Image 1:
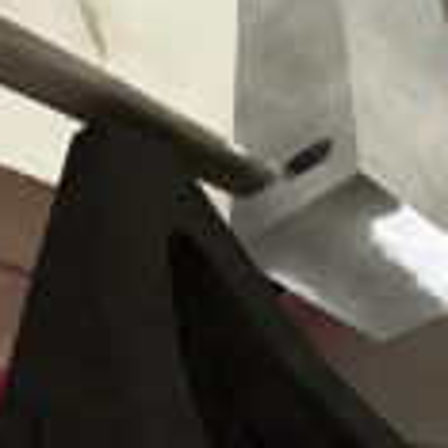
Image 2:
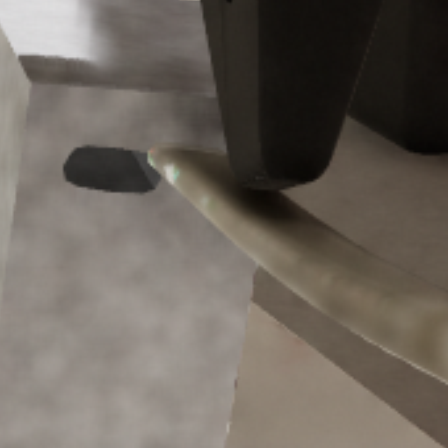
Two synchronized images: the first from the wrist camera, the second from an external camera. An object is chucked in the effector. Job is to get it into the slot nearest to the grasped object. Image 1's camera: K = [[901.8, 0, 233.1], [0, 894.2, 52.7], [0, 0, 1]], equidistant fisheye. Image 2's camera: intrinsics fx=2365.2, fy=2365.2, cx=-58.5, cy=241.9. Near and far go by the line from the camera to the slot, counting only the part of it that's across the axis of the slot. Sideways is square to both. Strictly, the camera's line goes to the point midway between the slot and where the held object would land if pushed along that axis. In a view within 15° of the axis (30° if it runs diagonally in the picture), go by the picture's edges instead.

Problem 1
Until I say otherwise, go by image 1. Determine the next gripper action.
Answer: Swing the object's rear end 7.6° up in the image and 5.0° farther from the camera, pivoting on its leading end. Shift the object 6.4 mm up in the image and 1.6 mm closer to the camera. Then slide it straight in.
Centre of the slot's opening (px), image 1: (307, 159)
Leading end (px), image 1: (264, 185)
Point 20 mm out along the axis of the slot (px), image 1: (201, 82)
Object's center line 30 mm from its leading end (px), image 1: (82, 100)
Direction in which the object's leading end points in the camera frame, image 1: [0.74, 0.42, 0.52]
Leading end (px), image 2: (186, 157)
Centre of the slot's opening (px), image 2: (112, 170)
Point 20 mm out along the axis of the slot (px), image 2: (156, 249)
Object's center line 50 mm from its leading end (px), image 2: (390, 291)
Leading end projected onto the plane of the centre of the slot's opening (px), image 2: (181, 149)
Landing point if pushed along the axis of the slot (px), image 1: (275, 193)
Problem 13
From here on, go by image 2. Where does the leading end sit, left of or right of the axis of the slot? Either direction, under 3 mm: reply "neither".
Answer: Right
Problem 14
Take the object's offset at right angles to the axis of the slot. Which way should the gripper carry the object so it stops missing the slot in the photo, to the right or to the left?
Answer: It should carry it to the left.
